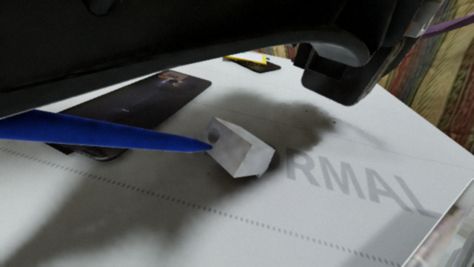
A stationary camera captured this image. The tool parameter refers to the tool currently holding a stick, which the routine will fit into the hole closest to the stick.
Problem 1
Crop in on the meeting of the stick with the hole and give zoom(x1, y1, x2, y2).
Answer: zoom(140, 90, 240, 190)
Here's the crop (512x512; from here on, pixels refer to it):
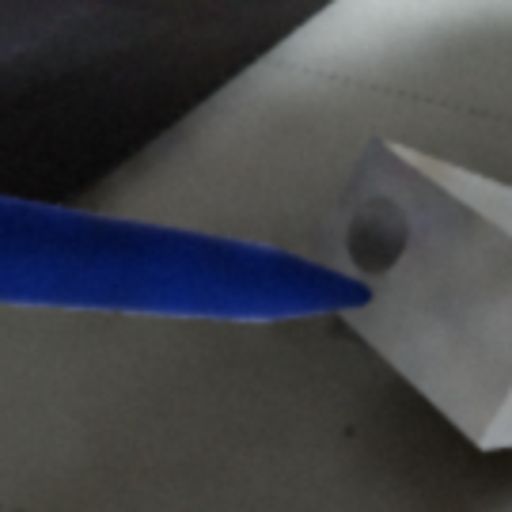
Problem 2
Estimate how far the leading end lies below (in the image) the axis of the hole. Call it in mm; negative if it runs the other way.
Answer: +6
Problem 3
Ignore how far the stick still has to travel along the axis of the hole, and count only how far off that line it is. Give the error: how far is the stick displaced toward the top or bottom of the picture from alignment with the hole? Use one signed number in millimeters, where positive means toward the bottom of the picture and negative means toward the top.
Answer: +6 mm
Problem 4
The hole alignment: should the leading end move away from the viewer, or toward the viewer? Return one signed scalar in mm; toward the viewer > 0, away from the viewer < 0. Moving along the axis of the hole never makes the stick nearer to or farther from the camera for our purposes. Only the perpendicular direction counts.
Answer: -5
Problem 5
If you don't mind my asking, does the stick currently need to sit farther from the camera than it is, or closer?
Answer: farther
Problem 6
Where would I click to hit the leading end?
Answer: [368, 295]
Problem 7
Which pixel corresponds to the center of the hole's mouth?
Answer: [376, 234]
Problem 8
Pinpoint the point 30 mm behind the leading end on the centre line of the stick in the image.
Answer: [53, 255]
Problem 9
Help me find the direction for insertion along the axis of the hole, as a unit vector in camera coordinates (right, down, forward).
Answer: [0.53, 0.16, 0.83]
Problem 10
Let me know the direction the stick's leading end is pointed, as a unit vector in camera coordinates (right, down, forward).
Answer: [0.53, 0.16, 0.84]
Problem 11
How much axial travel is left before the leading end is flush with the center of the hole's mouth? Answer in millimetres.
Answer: 5 mm
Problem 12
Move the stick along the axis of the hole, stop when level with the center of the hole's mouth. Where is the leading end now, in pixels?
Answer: [402, 300]
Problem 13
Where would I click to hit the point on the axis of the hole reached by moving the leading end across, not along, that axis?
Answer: [342, 227]
